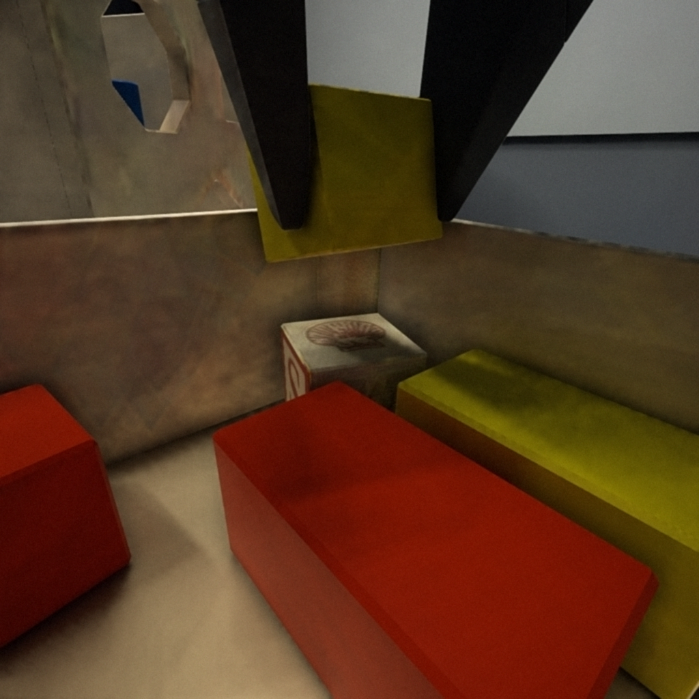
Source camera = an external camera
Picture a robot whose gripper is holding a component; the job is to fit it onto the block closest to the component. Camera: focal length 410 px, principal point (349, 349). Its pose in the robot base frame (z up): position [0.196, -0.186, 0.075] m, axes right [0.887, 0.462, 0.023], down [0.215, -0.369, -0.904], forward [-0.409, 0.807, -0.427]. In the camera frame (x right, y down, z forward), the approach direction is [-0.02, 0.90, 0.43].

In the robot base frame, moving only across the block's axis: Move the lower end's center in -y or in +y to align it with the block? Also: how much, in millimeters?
+y, 2.6 mm
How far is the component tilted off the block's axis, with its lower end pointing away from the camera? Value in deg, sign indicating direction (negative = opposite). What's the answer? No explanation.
-13
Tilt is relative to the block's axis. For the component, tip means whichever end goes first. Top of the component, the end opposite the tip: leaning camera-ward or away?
Away
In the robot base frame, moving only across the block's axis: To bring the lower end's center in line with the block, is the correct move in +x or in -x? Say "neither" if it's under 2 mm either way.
neither
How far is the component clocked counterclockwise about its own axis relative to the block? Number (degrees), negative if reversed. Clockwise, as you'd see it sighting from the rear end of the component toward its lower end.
16
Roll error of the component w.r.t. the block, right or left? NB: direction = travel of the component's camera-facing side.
right
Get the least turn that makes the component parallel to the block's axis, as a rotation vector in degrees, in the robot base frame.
[7, 14, 0]
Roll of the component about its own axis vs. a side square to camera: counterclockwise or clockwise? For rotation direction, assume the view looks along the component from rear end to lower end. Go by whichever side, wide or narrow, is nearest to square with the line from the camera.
counterclockwise
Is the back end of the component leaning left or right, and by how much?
Left, 9°
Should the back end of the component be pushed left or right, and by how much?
Right, 9°
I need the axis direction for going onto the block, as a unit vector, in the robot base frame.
[0.00, 0.00, -1.00]
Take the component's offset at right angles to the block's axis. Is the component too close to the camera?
Yes.
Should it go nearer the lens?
No
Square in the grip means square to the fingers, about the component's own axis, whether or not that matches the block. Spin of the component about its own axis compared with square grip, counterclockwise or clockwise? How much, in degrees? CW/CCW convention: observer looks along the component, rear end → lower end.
counterclockwise, 14°
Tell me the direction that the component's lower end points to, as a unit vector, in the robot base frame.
[0.24, -0.12, -0.96]
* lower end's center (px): (351, 250)
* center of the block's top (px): (349, 336)
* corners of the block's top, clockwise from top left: (279, 323), (378, 311), (429, 352), (308, 371)
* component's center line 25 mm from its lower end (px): (335, 130)
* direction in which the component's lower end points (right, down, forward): [0.14, 0.97, 0.22]
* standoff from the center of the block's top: 22.3 mm
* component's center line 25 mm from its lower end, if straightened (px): (354, 124)
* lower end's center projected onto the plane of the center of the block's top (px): (348, 341)
